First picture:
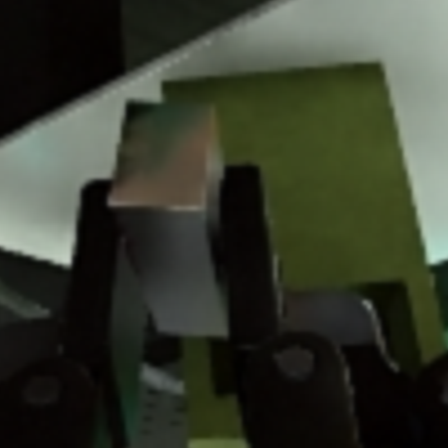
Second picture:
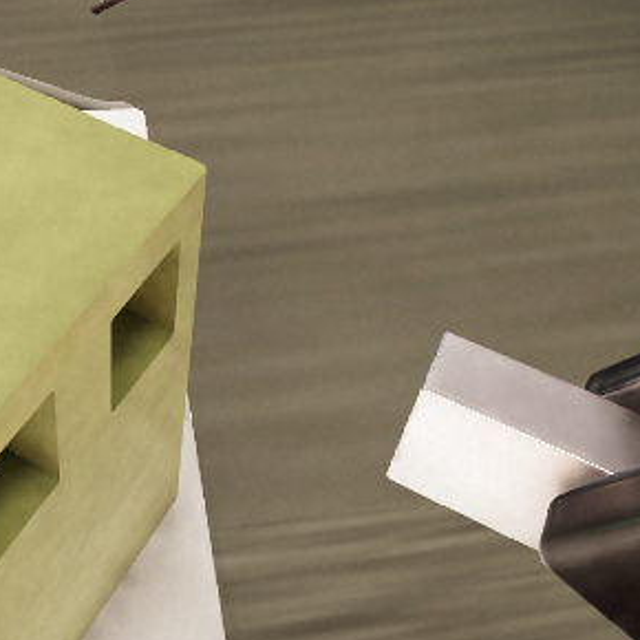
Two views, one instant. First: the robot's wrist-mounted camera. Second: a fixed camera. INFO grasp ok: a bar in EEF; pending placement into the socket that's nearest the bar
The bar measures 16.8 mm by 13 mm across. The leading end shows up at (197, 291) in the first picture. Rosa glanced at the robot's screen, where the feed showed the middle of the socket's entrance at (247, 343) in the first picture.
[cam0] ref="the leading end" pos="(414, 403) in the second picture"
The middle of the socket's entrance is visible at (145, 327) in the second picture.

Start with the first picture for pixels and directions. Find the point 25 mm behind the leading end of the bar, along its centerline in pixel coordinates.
(185, 242)
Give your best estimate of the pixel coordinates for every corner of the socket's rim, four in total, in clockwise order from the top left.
(204, 299), (279, 291), (292, 388), (213, 397)
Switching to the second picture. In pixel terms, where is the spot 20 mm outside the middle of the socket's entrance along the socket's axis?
(277, 395)
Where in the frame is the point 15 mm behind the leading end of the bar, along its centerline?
(528, 455)
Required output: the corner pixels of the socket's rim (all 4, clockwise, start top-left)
(181, 237), (174, 333), (110, 415), (110, 320)
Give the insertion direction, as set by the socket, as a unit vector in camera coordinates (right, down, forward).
[-0.85, -0.39, 0.35]
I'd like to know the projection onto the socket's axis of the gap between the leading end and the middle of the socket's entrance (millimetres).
35.1
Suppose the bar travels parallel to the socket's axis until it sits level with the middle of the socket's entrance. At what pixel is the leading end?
(182, 289)
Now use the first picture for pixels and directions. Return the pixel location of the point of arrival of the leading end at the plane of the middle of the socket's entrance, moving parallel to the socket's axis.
(201, 339)
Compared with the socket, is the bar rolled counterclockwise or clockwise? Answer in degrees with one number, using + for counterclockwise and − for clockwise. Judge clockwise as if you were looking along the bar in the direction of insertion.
-11
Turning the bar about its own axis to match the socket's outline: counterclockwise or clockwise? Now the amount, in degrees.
11 deg counterclockwise
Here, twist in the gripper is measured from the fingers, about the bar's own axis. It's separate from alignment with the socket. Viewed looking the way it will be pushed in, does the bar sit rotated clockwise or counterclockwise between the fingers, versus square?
clockwise
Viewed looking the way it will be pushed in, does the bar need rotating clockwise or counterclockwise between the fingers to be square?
counterclockwise
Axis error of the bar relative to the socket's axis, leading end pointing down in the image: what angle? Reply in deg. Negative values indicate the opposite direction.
+1
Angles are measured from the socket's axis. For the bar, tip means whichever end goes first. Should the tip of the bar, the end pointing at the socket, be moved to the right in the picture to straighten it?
No
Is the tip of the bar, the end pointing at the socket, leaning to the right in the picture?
Yes
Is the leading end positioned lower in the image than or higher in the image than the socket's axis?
Higher
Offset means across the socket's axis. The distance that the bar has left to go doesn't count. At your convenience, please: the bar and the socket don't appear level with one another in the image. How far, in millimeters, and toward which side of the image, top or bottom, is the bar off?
Toward the top, 0.8 mm
